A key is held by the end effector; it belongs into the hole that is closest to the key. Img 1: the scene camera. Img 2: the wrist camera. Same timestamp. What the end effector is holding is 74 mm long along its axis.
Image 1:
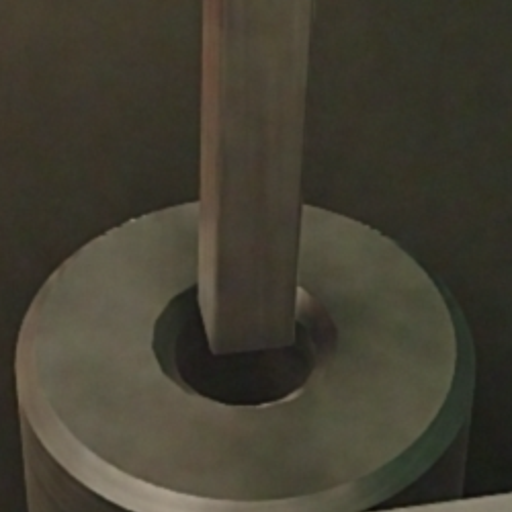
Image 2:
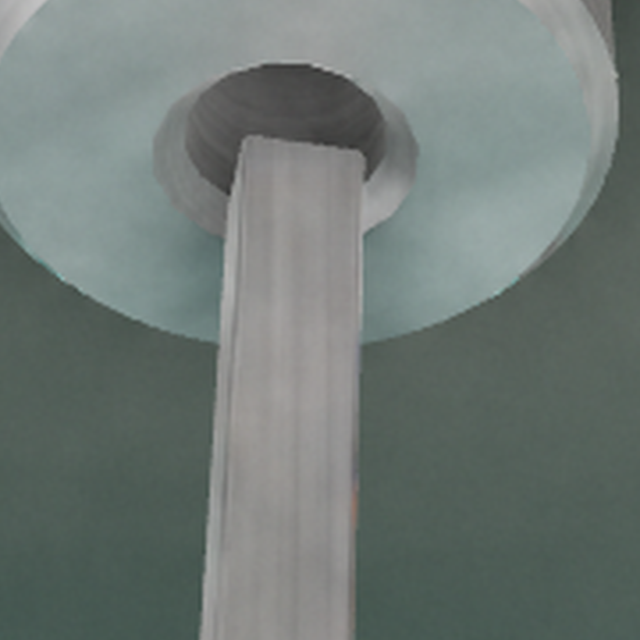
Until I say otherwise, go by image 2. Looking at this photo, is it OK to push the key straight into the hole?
Yes. It's lined up and straight, so guide it straight in.
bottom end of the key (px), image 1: [245, 324]
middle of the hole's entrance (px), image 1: [244, 339]
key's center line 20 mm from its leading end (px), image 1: [251, 168]
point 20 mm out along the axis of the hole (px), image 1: [246, 182]
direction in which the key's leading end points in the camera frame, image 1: [0.00, 0.73, 0.68]
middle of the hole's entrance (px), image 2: [285, 160]
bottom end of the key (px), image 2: [295, 177]
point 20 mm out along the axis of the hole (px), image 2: [278, 402]
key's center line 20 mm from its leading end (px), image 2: [284, 425]
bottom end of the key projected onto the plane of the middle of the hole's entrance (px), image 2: [295, 164]
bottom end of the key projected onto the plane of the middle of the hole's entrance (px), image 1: [245, 333]
